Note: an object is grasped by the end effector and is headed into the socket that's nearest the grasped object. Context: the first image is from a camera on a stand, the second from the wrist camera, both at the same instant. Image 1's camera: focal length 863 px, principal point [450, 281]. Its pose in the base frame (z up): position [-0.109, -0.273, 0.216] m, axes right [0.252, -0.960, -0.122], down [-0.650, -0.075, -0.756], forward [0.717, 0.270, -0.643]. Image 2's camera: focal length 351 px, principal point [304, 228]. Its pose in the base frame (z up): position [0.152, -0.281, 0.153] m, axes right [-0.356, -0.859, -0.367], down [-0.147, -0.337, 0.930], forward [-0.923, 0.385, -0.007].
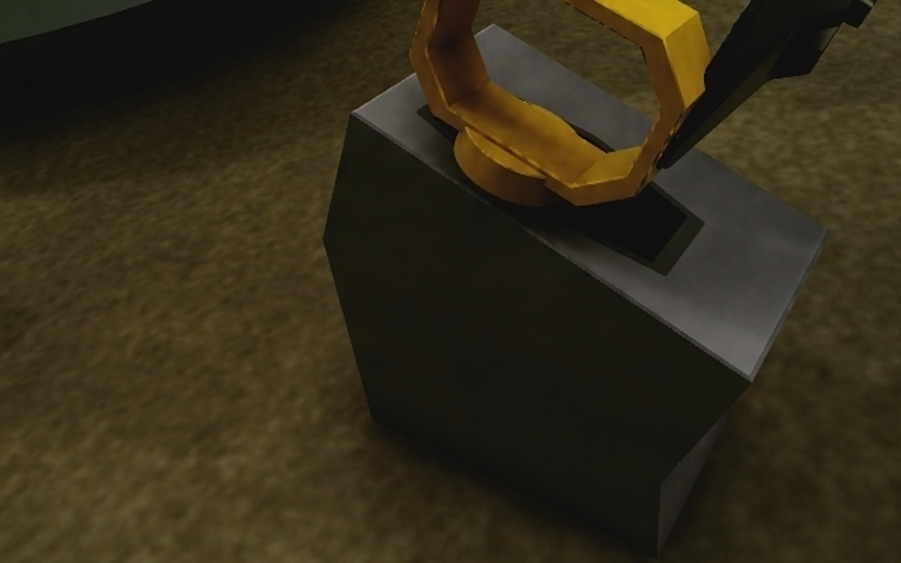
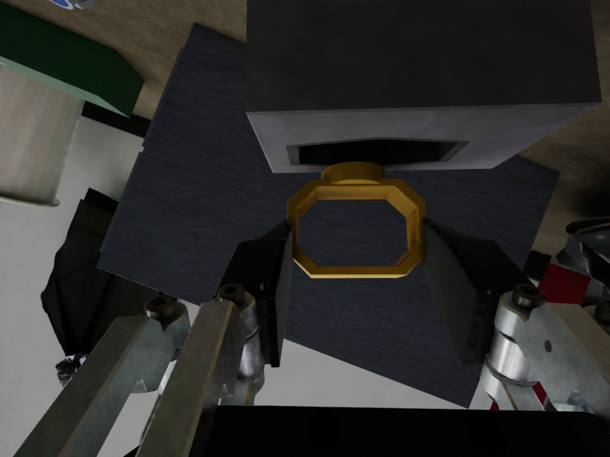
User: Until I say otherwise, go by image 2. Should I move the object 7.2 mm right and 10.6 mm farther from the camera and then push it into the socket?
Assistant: No. That move goes the wrong way. Tilt the object's back end 4 degrees farther from the camera, pivoting on its leading end. Shift the object 7.2 mm right and 10.6 mm closer to the camera. Then slide it straight in.
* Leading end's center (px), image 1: [513, 165]
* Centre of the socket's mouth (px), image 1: [560, 167]
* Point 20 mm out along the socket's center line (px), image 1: [598, 86]
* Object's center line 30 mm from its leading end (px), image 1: [574, 25]
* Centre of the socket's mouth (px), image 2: [372, 154]
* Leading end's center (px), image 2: [353, 172]
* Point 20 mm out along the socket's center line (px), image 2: [374, 211]
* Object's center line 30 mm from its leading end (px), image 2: [355, 251]
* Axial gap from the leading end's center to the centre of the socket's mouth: 3.2 mm
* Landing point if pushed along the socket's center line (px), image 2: [352, 164]
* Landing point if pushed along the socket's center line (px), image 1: [508, 177]

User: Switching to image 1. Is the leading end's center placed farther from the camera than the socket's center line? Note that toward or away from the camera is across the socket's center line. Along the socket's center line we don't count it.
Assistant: No
